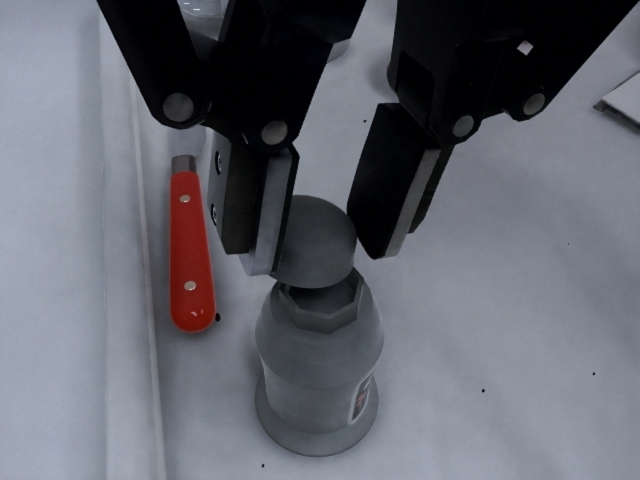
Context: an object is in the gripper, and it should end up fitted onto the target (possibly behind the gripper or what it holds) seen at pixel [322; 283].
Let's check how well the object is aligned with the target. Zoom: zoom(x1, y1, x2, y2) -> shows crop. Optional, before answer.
zoom(170, 170, 390, 390)
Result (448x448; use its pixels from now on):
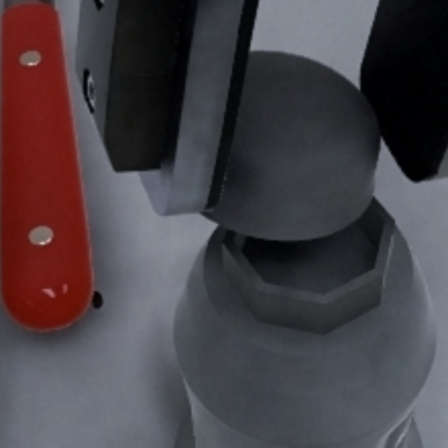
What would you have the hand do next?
Swing the object's tail end 10° left and 7° toward the camera, pivoting on its lower end. Move the object 5.8 mm right and 7.2 mm toward the camera. Then push it straight on.
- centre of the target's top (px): (309, 231)
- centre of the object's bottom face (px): (269, 161)
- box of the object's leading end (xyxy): [160, 92, 374, 240]
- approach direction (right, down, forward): [-0.03, 0.67, 0.74]
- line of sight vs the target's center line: 38°
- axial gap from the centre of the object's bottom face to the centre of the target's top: 6.1 mm
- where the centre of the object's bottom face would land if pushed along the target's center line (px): (269, 190)
